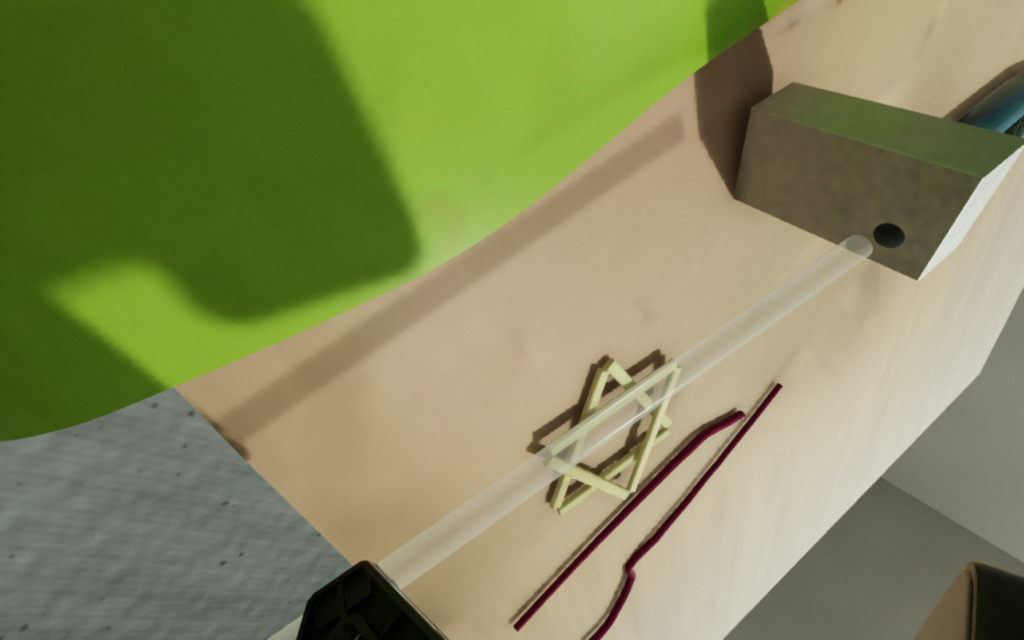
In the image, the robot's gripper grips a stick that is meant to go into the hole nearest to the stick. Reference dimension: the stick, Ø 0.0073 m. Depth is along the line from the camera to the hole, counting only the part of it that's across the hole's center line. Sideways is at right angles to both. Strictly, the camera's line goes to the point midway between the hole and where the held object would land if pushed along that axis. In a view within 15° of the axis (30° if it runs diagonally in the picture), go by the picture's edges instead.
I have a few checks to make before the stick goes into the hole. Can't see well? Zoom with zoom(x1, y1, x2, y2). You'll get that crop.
zoom(770, 150, 920, 300)
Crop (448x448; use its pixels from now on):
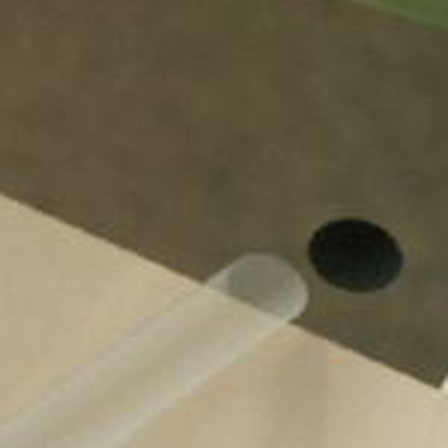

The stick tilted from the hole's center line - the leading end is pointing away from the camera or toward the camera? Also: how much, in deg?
2.5° toward

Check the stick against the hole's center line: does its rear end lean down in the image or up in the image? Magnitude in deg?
2.9° up
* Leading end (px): [266, 288]
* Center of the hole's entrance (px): [354, 256]
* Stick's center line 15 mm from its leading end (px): [156, 365]
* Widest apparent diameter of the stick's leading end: 84 px
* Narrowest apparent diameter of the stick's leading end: 64 px
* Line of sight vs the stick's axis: 43.5°
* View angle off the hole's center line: 38.6°
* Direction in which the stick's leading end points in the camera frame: [0.83, -0.51, 0.21]

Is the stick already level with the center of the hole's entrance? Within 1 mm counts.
No
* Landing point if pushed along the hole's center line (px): [333, 233]
